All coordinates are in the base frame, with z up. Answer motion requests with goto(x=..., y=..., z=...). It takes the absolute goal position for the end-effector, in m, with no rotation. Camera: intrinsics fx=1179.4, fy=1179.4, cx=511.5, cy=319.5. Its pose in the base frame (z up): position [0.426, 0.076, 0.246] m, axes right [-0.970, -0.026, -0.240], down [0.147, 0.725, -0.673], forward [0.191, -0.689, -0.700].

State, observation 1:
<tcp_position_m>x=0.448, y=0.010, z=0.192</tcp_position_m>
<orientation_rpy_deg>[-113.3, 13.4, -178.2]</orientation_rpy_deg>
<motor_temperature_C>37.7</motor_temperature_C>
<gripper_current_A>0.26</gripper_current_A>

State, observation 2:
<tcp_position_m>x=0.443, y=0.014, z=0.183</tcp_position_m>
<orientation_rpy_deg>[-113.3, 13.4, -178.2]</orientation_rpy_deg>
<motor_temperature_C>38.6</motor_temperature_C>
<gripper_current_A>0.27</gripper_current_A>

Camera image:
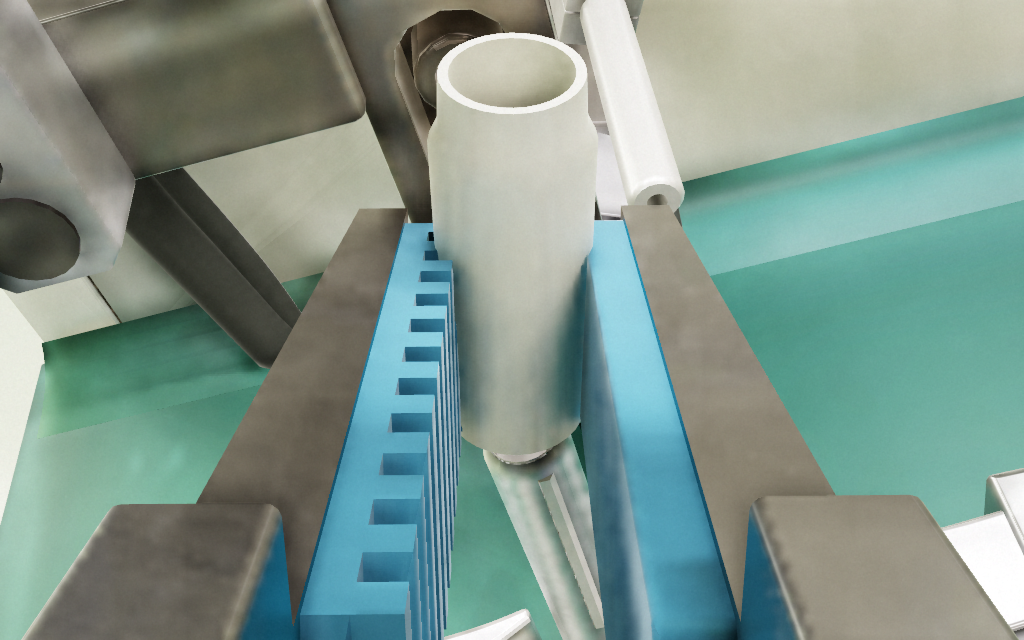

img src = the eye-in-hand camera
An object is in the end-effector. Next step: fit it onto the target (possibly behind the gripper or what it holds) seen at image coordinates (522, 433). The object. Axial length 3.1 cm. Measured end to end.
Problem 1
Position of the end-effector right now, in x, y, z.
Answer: x=0.443, y=0.014, z=0.183

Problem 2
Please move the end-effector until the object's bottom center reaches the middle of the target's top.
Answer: goto(x=0.443, y=0.014, z=0.179)

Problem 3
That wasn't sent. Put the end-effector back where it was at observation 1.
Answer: goto(x=0.448, y=0.010, z=0.192)

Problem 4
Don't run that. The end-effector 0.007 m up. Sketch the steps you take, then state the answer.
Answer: Now at x=0.443, y=0.014, z=0.183
Move by x=0.000, y=0.000, z=0.007
x: 0.443 + 0.000 = 0.443
y: 0.014 + 0.000 = 0.014
z: 0.183 + 0.007 = 0.190
=> goto(x=0.443, y=0.014, z=0.190)
